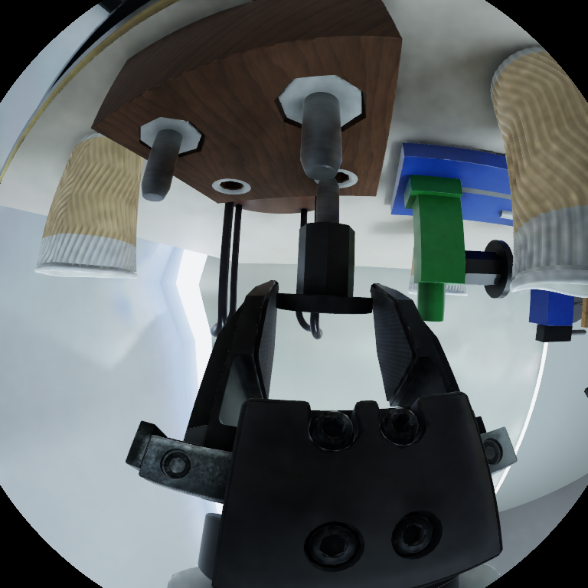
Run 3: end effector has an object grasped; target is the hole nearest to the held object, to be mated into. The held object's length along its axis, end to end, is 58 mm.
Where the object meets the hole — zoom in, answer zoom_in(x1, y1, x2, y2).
zoom_in(280, 150, 410, 280)
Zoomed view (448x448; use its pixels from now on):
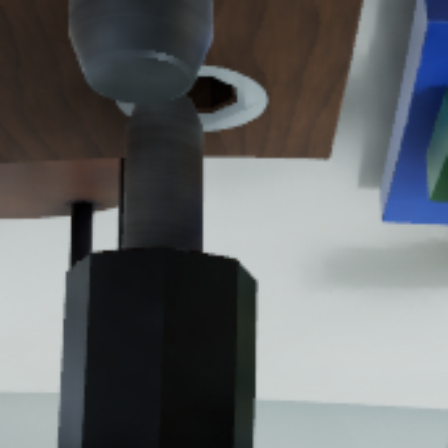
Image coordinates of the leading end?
(164, 101)
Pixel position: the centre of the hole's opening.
(191, 100)
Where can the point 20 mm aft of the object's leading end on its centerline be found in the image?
(162, 242)
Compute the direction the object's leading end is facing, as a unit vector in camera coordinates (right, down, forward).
[0.05, -1.00, 0.00]
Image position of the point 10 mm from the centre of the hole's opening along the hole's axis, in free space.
(191, 168)
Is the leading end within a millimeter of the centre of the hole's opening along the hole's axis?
Yes
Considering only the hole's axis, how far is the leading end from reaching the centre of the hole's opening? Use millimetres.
0.5 mm
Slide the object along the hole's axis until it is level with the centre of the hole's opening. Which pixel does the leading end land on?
(164, 98)
